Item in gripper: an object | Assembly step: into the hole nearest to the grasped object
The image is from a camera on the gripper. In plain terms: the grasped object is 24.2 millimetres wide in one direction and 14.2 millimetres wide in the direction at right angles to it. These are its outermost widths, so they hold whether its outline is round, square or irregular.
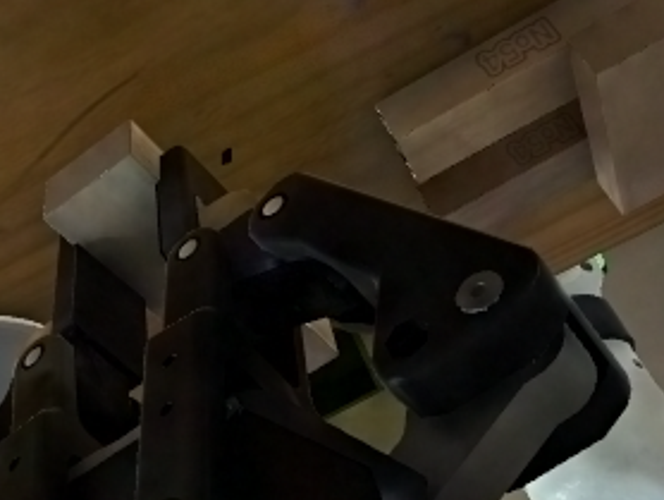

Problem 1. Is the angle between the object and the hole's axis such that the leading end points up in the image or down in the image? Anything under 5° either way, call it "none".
down

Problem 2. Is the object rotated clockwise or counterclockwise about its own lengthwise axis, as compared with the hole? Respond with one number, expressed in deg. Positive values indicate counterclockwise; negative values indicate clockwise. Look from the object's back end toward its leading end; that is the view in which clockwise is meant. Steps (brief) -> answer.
Across its leading end, its midline runs from (255,383) to (333,335)
Matched to the hole, that would run from (255,384) to (333,334)
So it's rolled about 2° clockwise
Final answer: -2

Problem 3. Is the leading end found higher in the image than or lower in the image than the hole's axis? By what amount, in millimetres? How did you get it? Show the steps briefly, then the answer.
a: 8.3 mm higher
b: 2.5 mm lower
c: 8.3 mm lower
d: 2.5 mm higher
Leading end at (293,359), hole at (312,382)
Gap along the axis ≈ 11.0 mm
Pushed straight in, it lands at (309,373)
Its miss has a component of 9.2 px up in the image
Scale that way ≈ 3.74 px/mm
Offset = 9.2 / 3.74 = 2.5 mm
Final answer: d
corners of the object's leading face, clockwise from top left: (251,363), (328,315), (339,355), (258,404)
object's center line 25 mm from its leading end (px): (233,303)
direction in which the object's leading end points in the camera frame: [0.61, 0.62, 0.50]
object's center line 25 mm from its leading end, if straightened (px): (253,324)
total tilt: 21°
